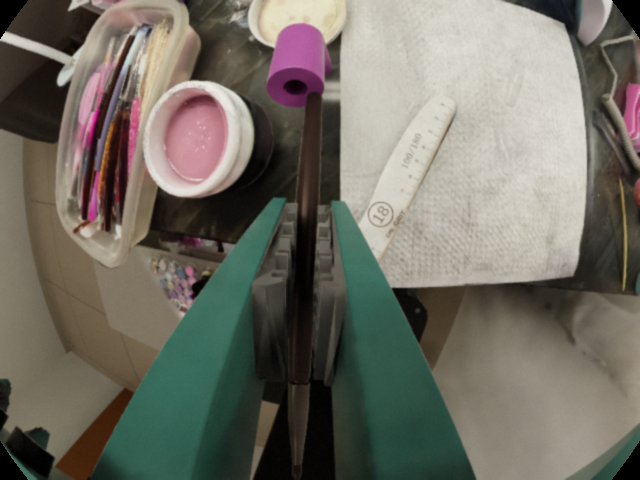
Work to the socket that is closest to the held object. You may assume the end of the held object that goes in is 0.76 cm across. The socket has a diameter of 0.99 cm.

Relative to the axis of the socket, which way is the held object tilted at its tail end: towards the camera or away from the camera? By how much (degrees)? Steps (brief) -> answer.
Leading end at (314, 94)
50 mm back along its center line: (306, 211)
If it were straight, that would be at (311, 206)
The difference has a component of 5.4 px away from the camera
At about 1.1 px/mm, that's 5.4 / 1.1 = 4.9 mm
Its tail end leans asin(4.9 / 50) = 6° that way, so its leading end points towards the camera
Answer: 6° away
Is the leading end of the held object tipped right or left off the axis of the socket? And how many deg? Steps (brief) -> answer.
Leading end at (314, 94)
50 mm back along its center line: (306, 211)
If it were straight, that would be at (311, 206)
The difference has a component of 4.0 px left
At about 3.05 px/mm, that's 4.0 / 3.05 = 1.3 mm
Its tail end leans asin(1.3 / 50) = 1° that way, so its leading end points right
Answer: 1° right
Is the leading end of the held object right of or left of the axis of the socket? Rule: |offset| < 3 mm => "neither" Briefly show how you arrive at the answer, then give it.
Leading end at (314, 94), socket at (295, 88)
Gap along the axis ≈ 0.2 mm
Pushed straight in, it lands at (314, 94)
Its miss has a component of 19.8 px right
Scale that way ≈ 2.48 px/mm
Offset = 19.8 / 2.48 = 8.0 mm
Answer: right
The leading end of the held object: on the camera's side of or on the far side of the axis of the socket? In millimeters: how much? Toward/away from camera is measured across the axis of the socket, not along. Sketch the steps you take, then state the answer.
Leading end at (314, 94), socket at (295, 88)
Gap along the axis ≈ 0.2 mm
Pushed straight in, it lands at (314, 94)
Its miss has a component of 4.9 px away from the camera
Scale that way ≈ 1.71 px/mm
Offset = 4.9 / 1.71 = 2.9 mm
Answer: 2.9 mm to the far side
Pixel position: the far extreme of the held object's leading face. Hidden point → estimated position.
(314, 99)
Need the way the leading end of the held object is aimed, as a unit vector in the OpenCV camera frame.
[0.05, -0.99, 0.15]
